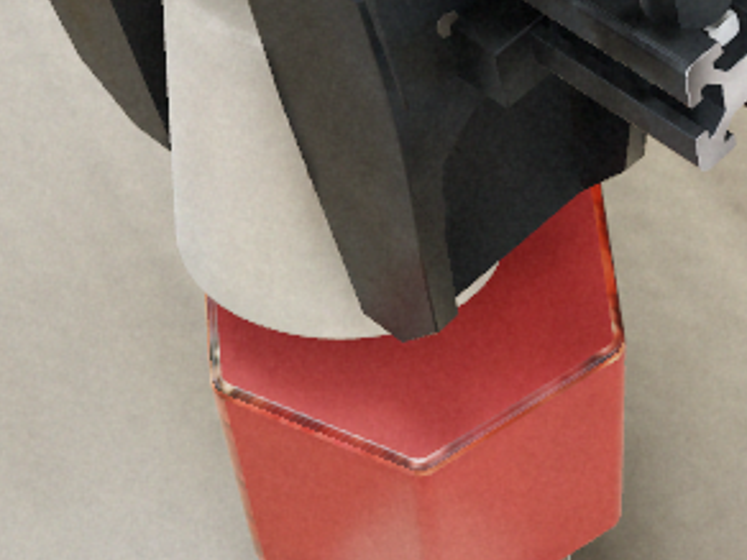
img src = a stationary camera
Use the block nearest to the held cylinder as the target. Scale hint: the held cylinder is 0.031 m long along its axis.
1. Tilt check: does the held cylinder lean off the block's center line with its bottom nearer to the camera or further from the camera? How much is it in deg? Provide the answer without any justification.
nearer, 21°

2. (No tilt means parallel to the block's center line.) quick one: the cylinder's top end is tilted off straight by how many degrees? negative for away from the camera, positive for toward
-21°

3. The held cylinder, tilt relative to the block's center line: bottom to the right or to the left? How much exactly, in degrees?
left, 6°

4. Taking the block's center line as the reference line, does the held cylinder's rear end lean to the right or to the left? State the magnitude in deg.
right, 6°
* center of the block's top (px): (410, 262)
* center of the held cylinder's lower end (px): (342, 233)
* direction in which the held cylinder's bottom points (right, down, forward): [-0.08, 0.77, 0.63]
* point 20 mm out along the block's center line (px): (397, 152)
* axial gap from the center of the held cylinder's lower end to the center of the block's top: 6.9 mm
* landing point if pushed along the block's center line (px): (348, 270)
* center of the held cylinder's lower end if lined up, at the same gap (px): (406, 226)
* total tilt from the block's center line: 21°
